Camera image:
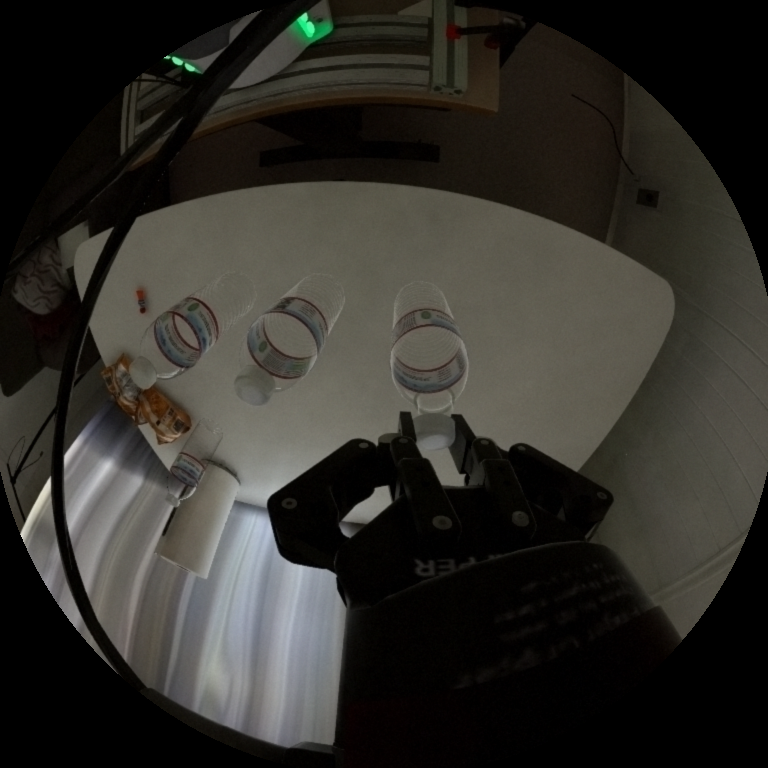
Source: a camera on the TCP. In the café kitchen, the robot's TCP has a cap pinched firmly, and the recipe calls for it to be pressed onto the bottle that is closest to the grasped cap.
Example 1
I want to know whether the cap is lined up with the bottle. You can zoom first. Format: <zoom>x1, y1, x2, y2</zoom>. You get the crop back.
<zoom>370, 370, 470, 470</zoom>
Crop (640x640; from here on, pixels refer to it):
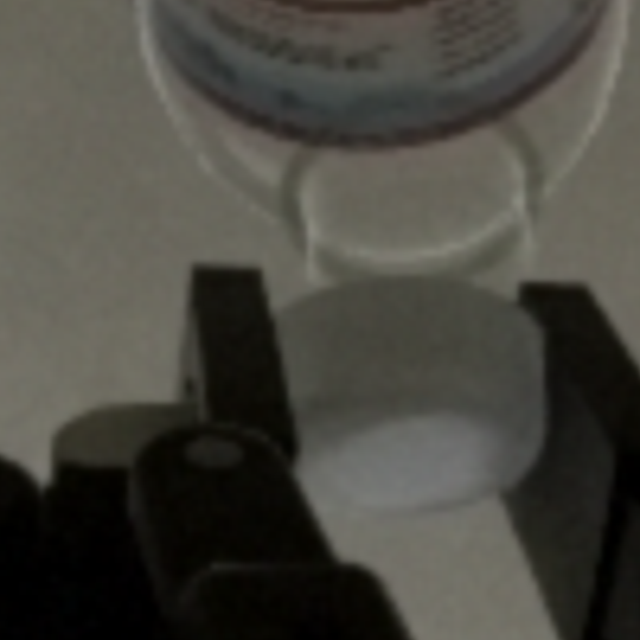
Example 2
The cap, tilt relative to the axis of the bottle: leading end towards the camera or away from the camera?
towards
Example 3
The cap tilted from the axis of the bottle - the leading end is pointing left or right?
right
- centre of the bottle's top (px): (422, 264)
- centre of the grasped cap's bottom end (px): (394, 352)
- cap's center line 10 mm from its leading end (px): (398, 446)
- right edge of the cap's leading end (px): (542, 339)
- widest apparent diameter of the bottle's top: 224 px
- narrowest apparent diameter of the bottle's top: 162 px
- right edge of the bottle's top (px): (534, 249)
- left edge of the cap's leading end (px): (247, 364)
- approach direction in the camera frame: [0.05, -0.61, 0.79]
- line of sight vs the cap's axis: 60°
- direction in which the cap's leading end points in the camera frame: [0.05, -0.78, 0.62]
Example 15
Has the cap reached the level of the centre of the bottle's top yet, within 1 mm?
no
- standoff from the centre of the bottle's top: 10.8 mm
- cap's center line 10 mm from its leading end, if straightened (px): (402, 431)
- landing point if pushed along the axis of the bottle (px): (385, 274)
